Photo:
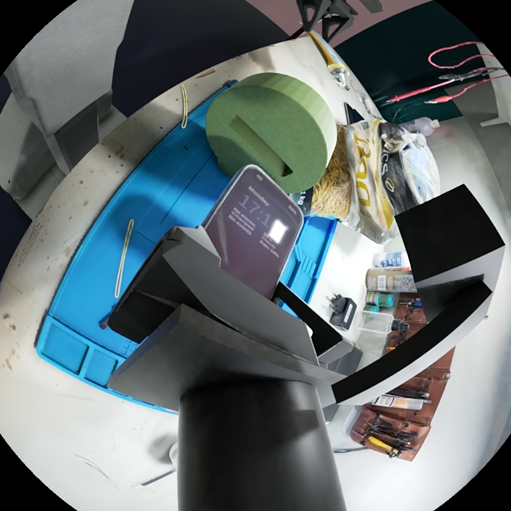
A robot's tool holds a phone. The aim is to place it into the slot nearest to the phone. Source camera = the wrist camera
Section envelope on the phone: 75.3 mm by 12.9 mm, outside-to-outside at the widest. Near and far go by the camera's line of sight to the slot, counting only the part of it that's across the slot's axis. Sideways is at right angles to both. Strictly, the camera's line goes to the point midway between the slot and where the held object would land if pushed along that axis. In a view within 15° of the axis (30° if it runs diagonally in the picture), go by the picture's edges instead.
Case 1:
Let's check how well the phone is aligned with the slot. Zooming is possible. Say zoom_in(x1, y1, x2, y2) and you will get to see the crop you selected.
zoom_in(140, 70, 370, 300)
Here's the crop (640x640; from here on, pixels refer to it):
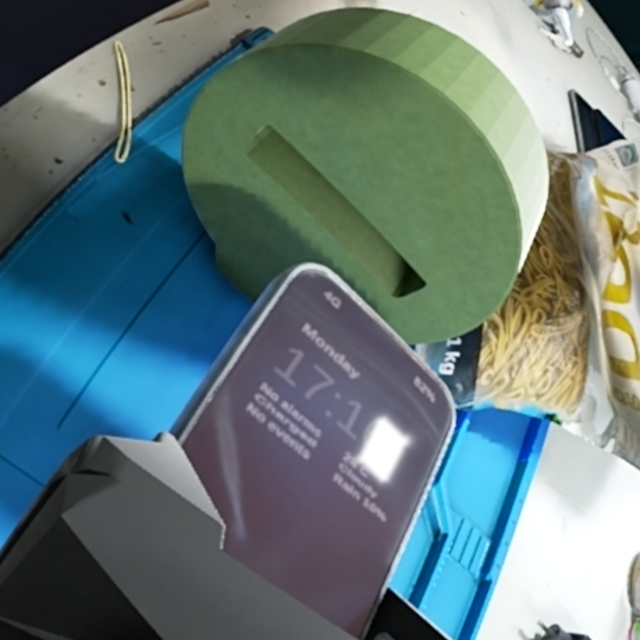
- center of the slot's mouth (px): (336,215)
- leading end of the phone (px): (381,333)
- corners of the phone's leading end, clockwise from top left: (301,275), (324,259), (454,390), (428,397)
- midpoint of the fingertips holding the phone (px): (271,534)
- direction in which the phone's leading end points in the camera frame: [0.42, -0.84, 0.35]
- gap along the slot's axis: 34.0 mm
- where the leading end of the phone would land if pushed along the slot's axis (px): (418,269)

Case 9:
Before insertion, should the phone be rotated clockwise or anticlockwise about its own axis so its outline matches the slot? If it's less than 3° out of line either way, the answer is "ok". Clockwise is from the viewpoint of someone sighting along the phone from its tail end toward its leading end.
ok

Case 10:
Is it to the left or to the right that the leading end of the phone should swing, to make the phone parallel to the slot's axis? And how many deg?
right, 1.1°

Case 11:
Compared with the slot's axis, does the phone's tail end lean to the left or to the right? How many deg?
right, 1.1°

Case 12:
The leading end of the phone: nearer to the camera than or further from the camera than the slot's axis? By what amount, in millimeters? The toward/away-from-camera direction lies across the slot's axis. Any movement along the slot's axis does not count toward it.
further, 0.4 mm

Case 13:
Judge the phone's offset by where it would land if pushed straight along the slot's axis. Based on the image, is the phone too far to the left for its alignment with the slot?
No

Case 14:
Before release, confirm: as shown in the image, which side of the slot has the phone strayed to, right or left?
Right
